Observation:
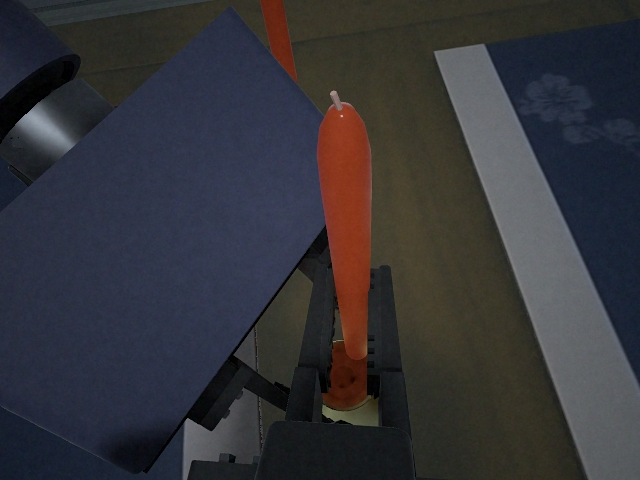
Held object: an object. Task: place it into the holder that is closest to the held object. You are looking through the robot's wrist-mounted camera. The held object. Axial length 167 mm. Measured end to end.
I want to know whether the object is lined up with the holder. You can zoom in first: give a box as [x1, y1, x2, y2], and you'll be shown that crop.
[300, 270, 460, 430]
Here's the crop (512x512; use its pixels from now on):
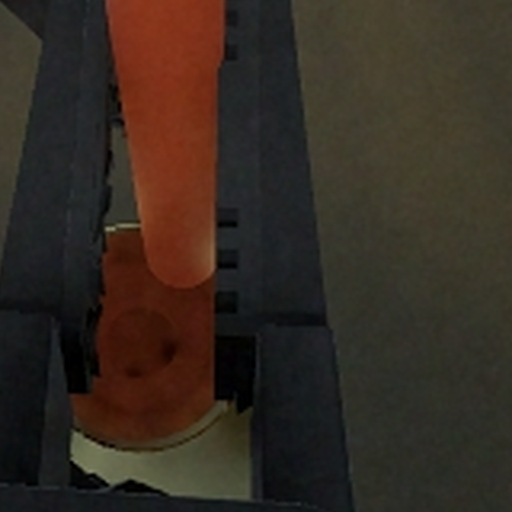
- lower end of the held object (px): [182, 252]
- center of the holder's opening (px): [138, 331]
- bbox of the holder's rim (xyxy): [41, 234, 236, 436]
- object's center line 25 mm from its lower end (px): [179, 211]
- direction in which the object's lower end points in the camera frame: [0.09, 0.47, 0.88]
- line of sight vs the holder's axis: 10°
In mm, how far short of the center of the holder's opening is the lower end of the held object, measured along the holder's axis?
Unclear when looking along the axis: roughly 0 to 20 mm. A look from the side would help.
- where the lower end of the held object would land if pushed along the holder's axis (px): [182, 255]
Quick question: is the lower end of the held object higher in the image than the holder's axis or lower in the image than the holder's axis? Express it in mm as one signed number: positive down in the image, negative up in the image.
-12
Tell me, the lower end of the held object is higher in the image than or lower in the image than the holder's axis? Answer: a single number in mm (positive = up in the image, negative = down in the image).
12
